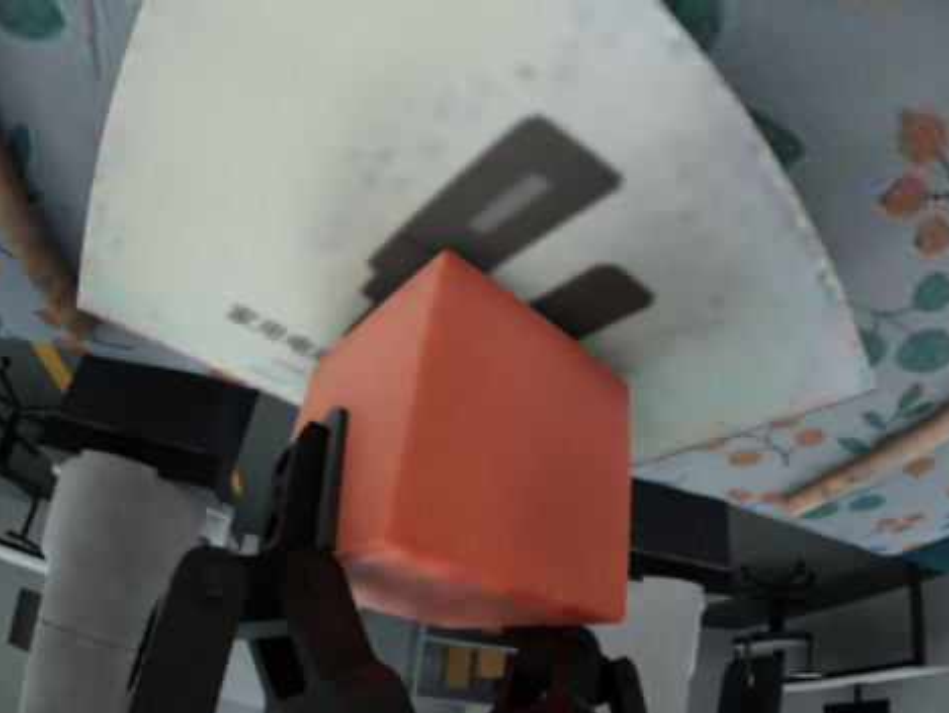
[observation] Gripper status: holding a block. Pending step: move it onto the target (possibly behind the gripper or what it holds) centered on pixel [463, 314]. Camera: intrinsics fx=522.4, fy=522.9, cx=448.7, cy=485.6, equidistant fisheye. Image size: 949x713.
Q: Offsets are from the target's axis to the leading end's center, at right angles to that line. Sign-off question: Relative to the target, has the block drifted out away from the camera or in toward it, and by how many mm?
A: Out away from the camera, 23 mm

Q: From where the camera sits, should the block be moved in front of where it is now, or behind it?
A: in front

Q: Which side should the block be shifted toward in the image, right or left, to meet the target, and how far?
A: Left, 3 mm

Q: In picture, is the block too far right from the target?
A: Yes
